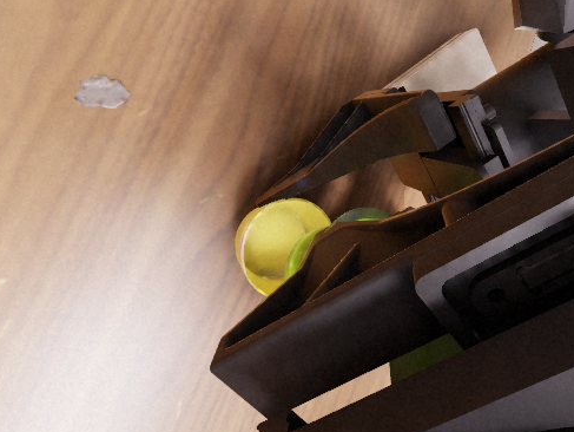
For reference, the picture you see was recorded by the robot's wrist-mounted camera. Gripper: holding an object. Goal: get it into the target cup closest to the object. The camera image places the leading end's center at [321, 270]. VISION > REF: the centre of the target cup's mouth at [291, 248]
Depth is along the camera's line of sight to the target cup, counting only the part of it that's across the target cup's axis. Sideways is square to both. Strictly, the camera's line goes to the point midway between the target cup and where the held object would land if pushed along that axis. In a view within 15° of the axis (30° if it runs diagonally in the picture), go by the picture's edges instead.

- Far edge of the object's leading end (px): [351, 283]
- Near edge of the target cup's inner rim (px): [248, 230]
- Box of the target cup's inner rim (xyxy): [243, 200, 333, 296]
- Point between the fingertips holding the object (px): [365, 270]
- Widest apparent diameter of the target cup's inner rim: 99 px
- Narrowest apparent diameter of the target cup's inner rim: 86 px
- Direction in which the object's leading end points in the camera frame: [-0.65, 0.11, 0.75]
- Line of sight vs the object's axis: 34°
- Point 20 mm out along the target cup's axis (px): [307, 254]
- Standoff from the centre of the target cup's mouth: 26.1 mm
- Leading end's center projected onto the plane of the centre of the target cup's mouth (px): [298, 260]
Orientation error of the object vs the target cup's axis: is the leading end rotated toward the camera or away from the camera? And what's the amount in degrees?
4° toward
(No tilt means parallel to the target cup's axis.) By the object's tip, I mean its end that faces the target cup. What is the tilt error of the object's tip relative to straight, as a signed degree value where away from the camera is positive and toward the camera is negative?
-4°
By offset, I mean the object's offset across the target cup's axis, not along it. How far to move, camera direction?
6.4 mm toward the camera.
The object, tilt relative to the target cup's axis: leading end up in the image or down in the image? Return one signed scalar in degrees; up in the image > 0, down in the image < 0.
-8
